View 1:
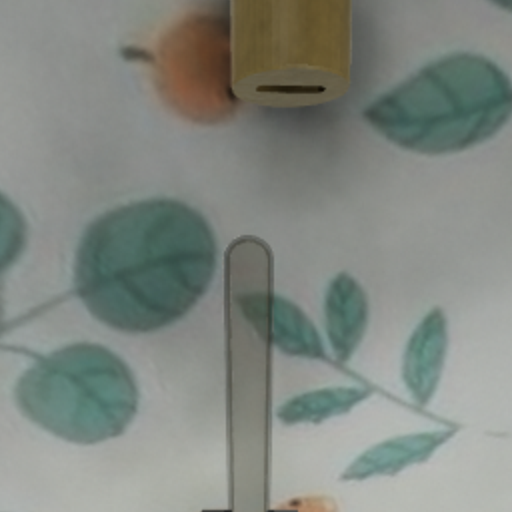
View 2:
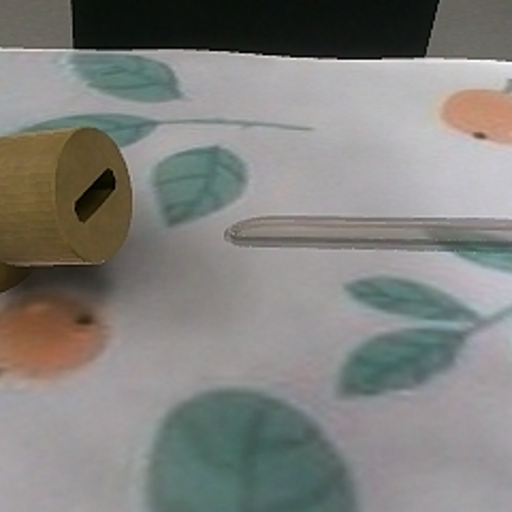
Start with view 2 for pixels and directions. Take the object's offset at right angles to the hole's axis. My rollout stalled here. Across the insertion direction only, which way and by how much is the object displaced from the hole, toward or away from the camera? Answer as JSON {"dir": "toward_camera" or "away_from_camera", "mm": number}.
{"dir": "toward_camera", "mm": 5.3}

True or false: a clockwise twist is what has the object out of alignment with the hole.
True

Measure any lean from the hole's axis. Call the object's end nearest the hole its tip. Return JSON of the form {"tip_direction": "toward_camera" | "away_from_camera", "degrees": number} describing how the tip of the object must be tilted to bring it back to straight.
{"tip_direction": "away_from_camera", "degrees": 2.4}

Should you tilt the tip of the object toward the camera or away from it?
away

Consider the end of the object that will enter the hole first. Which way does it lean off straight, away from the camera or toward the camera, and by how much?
Toward the camera, 2.4°

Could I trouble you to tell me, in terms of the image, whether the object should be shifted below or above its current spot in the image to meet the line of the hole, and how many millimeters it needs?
Above, 6.5 mm

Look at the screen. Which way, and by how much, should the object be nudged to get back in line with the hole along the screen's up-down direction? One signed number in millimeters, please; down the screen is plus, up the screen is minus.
-6.5 mm

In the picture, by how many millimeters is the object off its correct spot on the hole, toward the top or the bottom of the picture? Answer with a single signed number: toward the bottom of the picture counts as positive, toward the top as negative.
+6.5 mm

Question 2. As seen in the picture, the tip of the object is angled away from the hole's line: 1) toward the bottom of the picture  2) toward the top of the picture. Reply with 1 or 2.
2

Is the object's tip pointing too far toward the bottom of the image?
No

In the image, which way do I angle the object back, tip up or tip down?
Tip down
